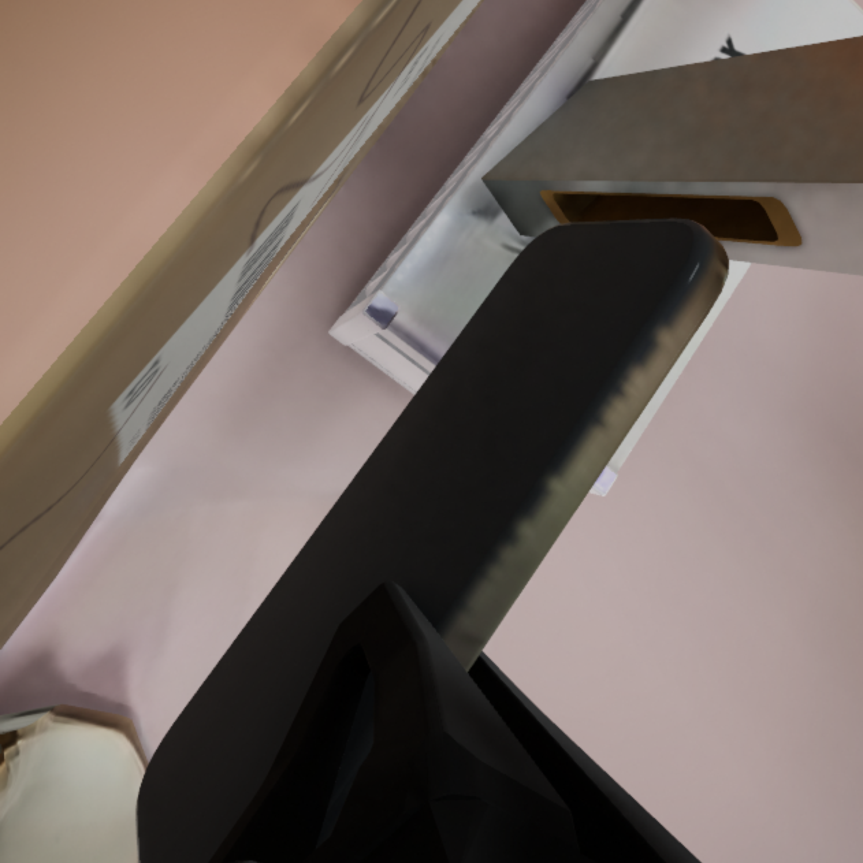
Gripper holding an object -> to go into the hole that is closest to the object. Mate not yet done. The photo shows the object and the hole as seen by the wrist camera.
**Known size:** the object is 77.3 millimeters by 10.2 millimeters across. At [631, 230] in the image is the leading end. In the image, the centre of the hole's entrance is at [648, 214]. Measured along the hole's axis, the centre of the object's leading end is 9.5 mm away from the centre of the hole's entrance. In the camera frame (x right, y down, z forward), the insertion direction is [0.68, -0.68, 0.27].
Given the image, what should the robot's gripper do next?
Swing the object's rear end 9 degrees up in the image and 5 degrees closer to the camera, pivoting on its leading end. Turn it 6 degrees clockwise, as seen from its rear end. Shift the object 7 mm farther from the camera. Then slide it straight in.
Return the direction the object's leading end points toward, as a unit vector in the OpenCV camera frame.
[0.57, -0.80, 0.19]
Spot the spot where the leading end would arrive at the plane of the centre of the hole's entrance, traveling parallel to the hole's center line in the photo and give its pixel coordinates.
[658, 204]
